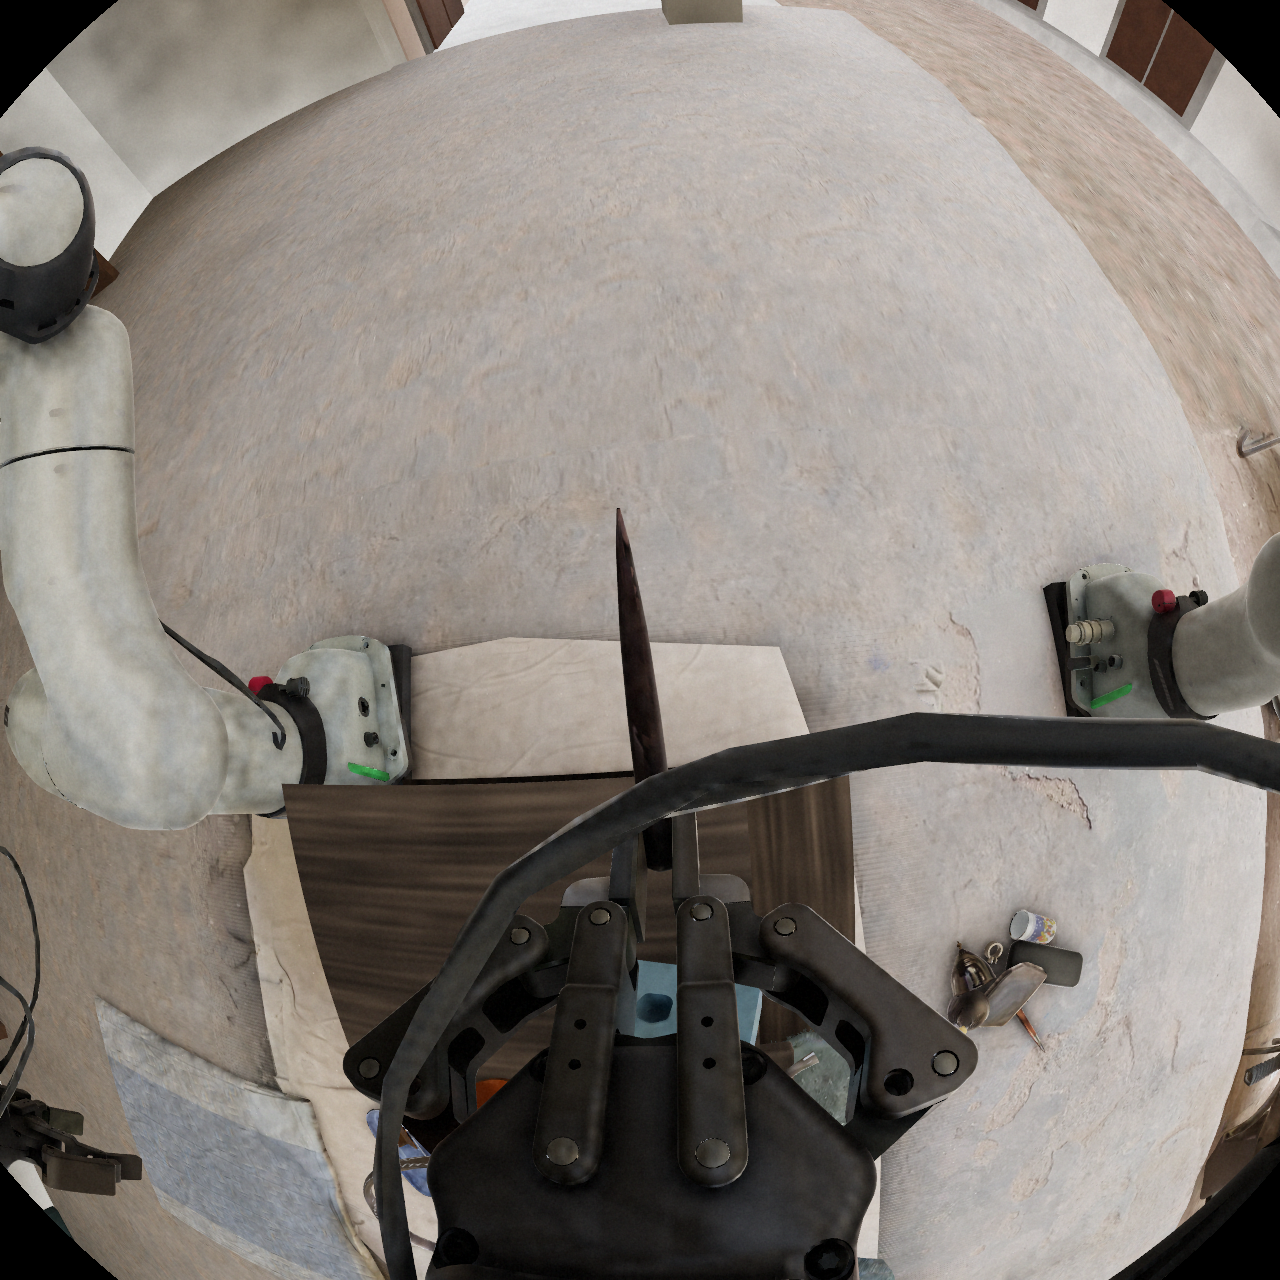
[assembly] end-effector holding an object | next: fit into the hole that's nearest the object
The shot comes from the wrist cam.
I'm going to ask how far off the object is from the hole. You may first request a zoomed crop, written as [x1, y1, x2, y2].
[390, 600, 880, 1090]
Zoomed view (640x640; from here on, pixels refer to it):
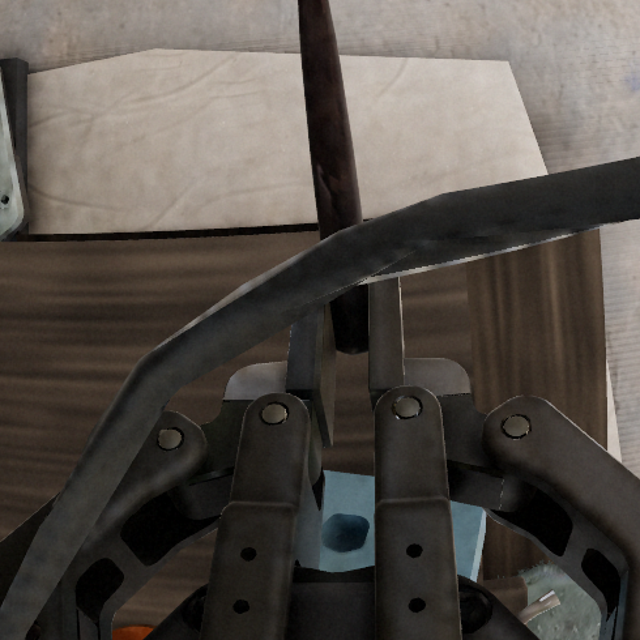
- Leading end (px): (355, 337)
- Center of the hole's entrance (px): (344, 532)
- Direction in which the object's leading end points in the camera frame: [0.11, 0.89, 0.44]
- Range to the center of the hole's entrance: 23.6 cm
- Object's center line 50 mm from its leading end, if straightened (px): (332, 145)
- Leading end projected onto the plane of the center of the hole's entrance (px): (379, 532)
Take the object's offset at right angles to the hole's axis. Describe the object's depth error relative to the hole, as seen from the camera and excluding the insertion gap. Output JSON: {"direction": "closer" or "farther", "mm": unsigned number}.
{"direction": "closer", "mm": 2}
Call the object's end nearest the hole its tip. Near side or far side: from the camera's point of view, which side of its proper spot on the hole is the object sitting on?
Near side
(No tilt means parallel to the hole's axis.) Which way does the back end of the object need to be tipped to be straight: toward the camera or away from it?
The back end needs to be tipped away from the camera.
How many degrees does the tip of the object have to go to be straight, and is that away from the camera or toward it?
9.9°, toward the camera
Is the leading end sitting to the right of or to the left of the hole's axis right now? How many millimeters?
Right, 10 mm
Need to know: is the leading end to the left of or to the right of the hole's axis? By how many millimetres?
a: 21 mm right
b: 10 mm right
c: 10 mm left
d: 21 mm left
b
